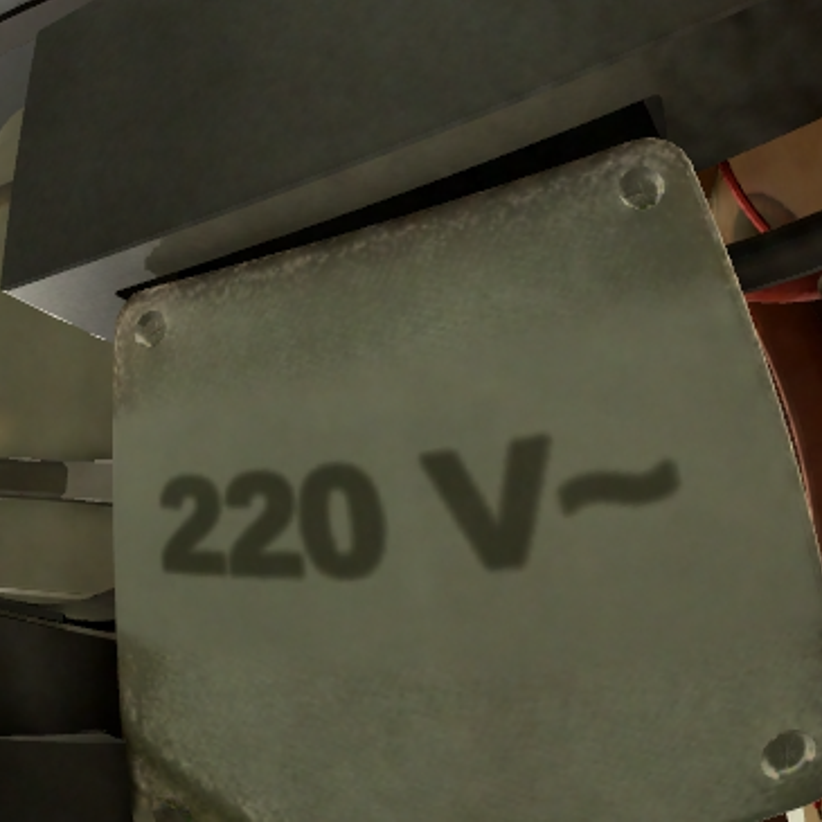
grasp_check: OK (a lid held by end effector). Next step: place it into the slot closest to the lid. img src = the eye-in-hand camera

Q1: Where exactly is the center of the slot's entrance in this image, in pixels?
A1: [383, 235]
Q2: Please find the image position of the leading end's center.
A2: [389, 245]
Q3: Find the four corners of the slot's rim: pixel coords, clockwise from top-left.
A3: [110, 292], [661, 91], [670, 159], [178, 328]
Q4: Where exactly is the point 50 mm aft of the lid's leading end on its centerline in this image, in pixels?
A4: [447, 624]
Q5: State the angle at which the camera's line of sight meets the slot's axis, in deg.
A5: 62°
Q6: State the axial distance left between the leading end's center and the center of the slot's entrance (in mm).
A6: 2.9 mm
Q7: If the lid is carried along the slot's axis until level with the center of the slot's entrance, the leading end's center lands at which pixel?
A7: [385, 226]
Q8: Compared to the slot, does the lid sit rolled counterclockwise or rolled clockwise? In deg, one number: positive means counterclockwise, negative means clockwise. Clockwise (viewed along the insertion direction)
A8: -3
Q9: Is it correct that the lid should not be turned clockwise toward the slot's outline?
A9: Yes
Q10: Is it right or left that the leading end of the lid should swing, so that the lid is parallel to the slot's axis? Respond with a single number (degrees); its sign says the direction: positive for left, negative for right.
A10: 1
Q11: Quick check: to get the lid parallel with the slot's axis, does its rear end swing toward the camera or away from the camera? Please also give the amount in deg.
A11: 0°
